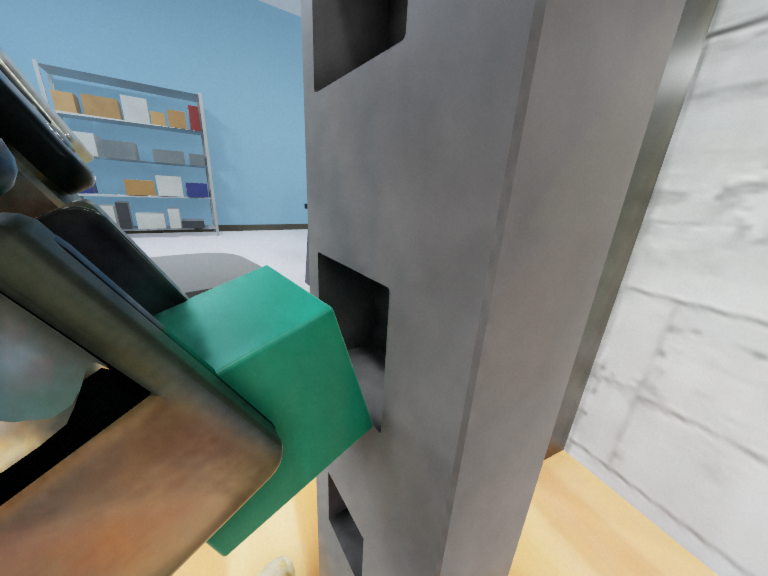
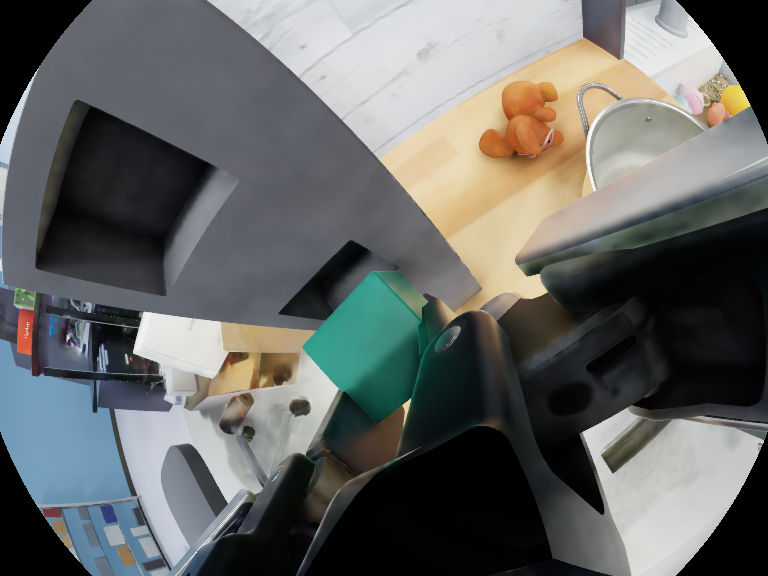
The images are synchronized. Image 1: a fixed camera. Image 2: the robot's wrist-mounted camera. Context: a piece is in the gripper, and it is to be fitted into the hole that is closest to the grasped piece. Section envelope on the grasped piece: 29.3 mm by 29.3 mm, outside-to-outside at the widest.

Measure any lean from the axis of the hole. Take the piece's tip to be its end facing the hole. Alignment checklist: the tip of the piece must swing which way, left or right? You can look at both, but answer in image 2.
right

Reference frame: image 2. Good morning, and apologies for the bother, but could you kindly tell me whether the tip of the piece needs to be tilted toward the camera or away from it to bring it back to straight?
Away

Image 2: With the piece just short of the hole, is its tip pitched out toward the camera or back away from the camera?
Out toward the camera

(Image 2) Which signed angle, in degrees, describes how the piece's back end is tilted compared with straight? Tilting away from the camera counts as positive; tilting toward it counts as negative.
+15°
